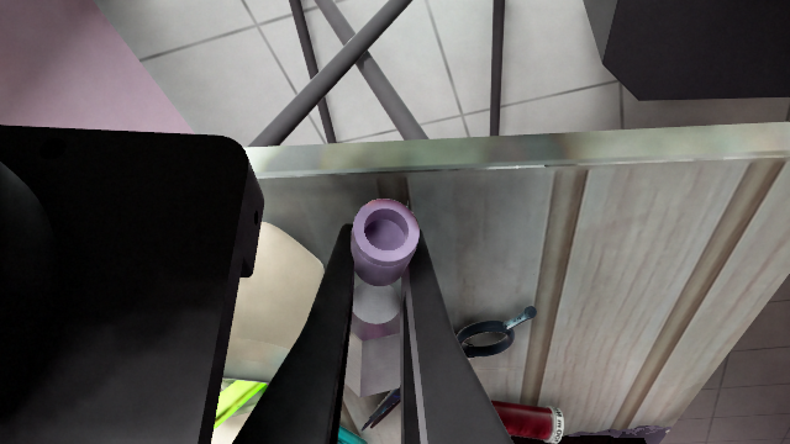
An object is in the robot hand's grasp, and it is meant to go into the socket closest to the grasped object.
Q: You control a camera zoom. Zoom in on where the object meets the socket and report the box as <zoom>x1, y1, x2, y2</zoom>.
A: <zoom>200, 60, 520, 380</zoom>
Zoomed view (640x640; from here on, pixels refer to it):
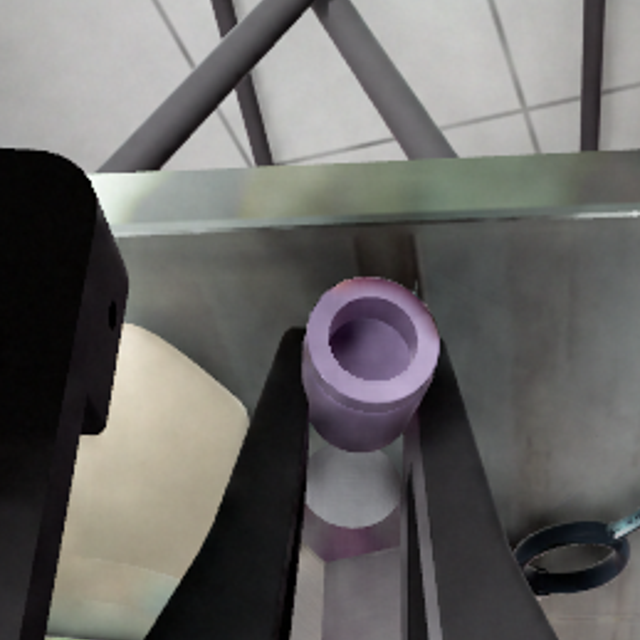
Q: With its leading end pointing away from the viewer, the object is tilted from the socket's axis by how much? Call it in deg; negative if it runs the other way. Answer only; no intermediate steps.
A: 26
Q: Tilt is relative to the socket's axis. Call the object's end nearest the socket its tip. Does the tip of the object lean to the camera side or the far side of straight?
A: It leans to the far side, by 26°.
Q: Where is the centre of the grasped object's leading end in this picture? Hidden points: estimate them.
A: (357, 405)
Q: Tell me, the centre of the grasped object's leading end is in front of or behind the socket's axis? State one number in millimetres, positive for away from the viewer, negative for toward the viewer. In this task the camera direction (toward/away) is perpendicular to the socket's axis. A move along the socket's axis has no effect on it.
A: 1.5
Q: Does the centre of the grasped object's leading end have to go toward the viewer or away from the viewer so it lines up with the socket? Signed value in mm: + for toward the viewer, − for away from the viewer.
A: 1.5
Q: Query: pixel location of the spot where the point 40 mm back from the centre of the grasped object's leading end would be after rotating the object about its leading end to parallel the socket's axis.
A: (373, 192)
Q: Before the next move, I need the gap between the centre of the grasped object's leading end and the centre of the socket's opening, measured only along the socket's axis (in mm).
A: 17.4 mm
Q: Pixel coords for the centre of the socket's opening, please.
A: (351, 482)
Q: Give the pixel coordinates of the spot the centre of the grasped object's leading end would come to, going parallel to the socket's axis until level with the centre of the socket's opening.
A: (352, 473)
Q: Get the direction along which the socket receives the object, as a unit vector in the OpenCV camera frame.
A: [-0.07, 0.63, 0.77]
